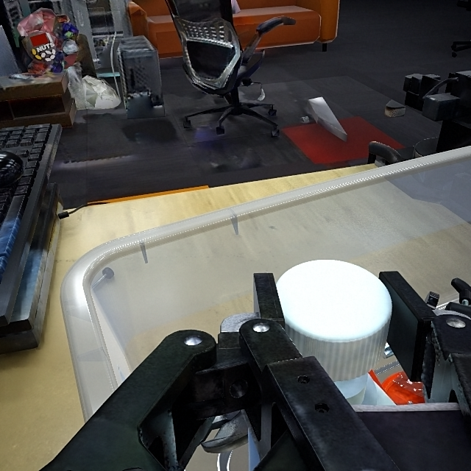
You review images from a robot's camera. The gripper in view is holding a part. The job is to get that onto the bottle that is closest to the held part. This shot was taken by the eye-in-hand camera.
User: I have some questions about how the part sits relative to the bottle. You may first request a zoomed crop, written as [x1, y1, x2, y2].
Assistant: [230, 240, 460, 470]
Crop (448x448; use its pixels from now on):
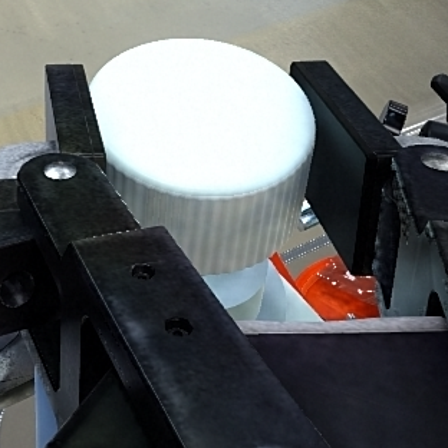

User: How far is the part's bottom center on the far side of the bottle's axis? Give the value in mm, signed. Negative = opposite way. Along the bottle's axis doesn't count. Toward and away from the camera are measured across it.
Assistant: -4.2

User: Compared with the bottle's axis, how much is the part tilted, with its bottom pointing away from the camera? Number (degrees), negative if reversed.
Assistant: 3

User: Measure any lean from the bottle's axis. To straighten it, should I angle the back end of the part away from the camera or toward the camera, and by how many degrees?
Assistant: Away from the camera, 3 degrees

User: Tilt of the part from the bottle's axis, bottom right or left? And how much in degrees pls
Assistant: 1° right

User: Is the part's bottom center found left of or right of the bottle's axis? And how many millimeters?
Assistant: 3.2 mm left

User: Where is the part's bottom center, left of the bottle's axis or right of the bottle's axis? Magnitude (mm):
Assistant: 3.2 mm left

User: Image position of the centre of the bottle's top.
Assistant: (197, 252)

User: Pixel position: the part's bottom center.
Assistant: (189, 185)

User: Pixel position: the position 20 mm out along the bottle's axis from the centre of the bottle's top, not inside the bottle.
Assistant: (207, 183)

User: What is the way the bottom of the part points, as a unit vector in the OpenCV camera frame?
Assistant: [0.05, 0.81, 0.59]

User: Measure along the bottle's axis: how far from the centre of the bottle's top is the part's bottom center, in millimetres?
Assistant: 22.8 mm

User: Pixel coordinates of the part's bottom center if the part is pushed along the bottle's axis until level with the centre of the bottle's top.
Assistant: (180, 265)
